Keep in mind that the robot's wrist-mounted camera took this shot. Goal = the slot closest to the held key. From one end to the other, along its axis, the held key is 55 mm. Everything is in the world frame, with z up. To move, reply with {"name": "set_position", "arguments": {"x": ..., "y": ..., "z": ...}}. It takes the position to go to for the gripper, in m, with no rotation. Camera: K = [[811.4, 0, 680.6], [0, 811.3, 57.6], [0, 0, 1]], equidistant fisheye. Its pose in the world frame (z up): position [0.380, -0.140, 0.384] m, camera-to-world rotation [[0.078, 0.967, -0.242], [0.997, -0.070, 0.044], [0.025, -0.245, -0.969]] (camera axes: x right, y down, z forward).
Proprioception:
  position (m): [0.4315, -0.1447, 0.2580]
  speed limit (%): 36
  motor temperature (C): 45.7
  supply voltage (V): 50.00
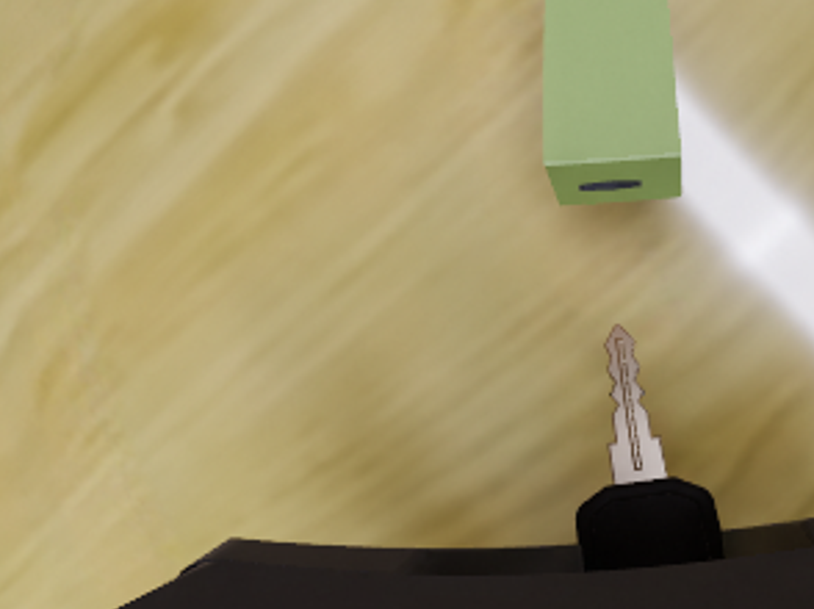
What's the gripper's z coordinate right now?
0.2580 m
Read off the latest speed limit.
36%
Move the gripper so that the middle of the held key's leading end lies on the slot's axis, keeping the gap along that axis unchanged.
{"name": "set_position", "arguments": {"x": 0.4308, "y": -0.1446, "z": 0.2600}}
